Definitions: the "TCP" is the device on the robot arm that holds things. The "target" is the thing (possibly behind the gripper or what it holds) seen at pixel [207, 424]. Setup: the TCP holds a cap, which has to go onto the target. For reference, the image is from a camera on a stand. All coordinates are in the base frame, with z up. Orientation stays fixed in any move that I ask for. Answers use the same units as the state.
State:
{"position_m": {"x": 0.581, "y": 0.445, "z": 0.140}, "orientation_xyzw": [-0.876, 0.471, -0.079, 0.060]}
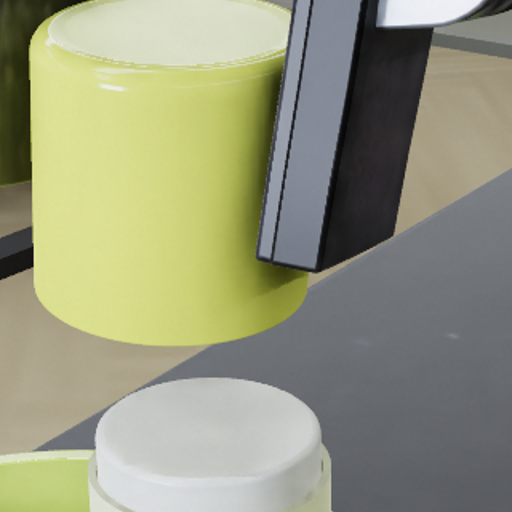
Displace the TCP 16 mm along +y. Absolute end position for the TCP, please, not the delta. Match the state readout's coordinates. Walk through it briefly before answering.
Now at {"x": 0.581, "y": 0.445, "z": 0.140}
Move by {"x": 0.000, "y": 0.016, "z": 0.000}
x: 0.581 + 0.000 = 0.581
y: 0.445 + 0.016 = 0.461
z: 0.140 + 0.000 = 0.140
So: {"x": 0.581, "y": 0.461, "z": 0.140}
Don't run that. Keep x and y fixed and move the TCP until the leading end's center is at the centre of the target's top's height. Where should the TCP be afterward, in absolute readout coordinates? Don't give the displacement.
{"x": 0.581, "y": 0.445, "z": 0.127}
